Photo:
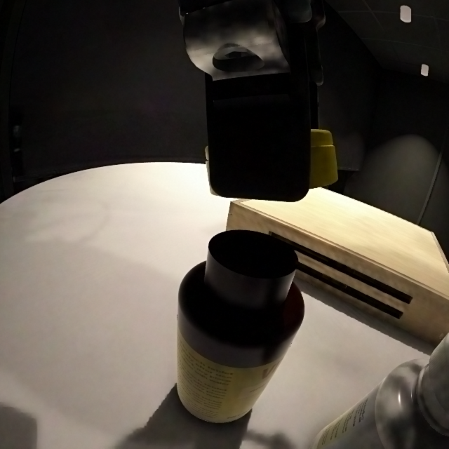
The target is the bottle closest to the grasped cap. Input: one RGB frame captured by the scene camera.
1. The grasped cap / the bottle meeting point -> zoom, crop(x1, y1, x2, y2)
crop(130, 140, 360, 370)
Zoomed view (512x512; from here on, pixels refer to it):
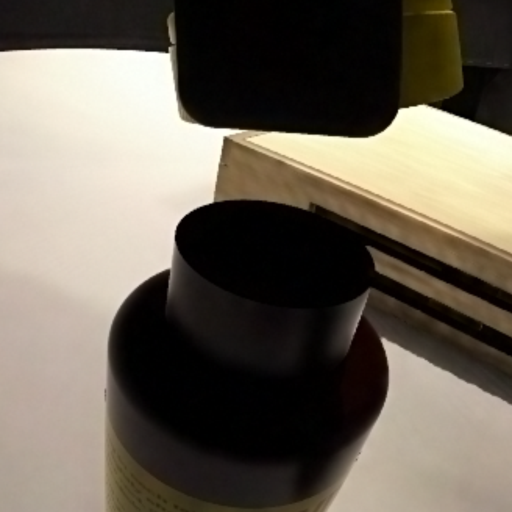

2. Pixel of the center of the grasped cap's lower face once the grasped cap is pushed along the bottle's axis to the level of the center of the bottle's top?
(287, 245)

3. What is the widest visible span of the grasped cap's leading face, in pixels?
286 px

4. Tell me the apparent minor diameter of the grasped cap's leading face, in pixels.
38 px

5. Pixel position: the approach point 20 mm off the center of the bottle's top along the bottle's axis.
(303, 123)

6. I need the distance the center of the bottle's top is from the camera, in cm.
8.2 cm

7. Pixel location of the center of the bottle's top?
(277, 245)

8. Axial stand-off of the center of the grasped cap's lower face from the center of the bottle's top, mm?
24 mm

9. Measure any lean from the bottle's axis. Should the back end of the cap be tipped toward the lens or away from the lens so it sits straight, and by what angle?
Toward the lens, 5°

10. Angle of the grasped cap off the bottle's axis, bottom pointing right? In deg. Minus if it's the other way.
18

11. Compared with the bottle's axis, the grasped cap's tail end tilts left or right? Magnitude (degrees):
Left, 18°

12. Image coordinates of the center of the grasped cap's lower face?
(320, 96)

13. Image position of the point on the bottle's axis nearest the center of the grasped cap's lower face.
(309, 95)

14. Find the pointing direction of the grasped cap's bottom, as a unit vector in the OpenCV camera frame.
[0.15, 0.95, 0.27]
